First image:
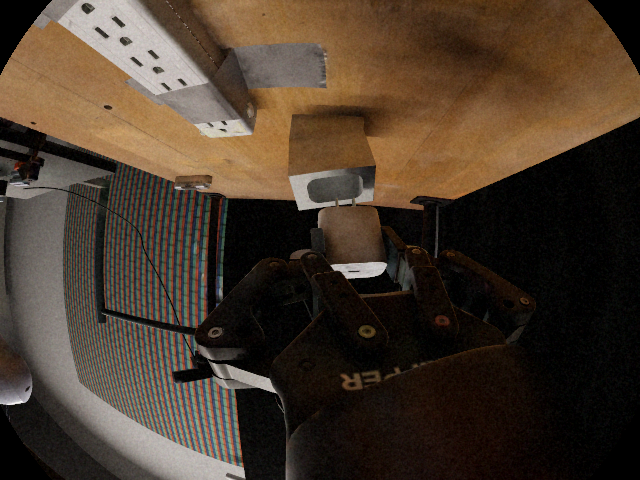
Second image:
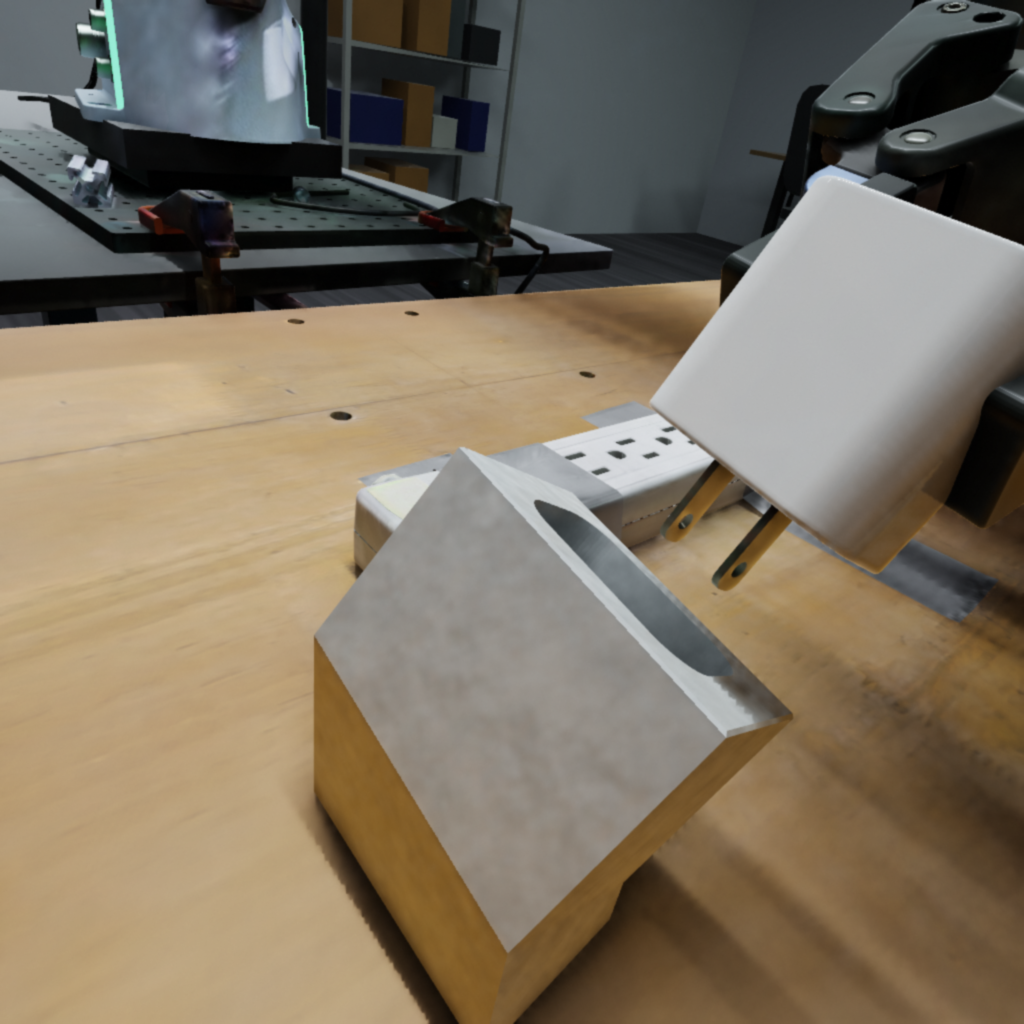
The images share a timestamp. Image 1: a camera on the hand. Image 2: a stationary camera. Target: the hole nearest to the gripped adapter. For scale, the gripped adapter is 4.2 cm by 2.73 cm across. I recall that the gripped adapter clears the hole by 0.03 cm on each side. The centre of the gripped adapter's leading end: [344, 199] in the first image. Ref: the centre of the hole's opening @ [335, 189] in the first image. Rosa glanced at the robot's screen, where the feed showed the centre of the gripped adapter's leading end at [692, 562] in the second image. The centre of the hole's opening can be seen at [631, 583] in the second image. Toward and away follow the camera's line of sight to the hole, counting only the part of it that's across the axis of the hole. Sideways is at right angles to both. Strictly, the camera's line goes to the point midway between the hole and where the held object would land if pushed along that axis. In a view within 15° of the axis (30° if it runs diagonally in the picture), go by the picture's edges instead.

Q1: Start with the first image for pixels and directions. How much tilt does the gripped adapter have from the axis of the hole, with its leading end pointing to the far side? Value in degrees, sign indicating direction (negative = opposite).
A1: -3

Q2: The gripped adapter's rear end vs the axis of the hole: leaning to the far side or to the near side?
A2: Far side

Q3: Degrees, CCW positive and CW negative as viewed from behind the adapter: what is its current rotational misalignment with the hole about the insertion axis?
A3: -8°

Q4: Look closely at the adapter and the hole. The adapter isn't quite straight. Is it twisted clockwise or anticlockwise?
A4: clockwise

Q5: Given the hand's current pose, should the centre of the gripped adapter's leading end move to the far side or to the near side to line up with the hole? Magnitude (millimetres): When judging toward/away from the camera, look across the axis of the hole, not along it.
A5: Near side, 2 mm

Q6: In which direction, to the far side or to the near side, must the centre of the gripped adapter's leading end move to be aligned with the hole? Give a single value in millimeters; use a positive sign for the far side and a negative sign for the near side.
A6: -2

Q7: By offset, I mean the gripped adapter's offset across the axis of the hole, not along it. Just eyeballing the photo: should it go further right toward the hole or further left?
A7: It should go further left.

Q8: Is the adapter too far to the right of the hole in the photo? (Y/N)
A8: Y
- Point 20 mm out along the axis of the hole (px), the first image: [338, 209]
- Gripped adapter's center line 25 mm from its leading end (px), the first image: [348, 227]
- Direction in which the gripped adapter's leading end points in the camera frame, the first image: [-0.05, -0.88, 0.47]
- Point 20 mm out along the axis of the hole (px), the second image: [709, 496]
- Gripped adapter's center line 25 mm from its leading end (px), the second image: [793, 440]
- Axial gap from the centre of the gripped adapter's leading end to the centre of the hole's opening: 10 mm
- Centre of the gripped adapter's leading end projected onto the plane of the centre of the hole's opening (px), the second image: [651, 606]
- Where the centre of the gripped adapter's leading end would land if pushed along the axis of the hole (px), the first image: [343, 189]
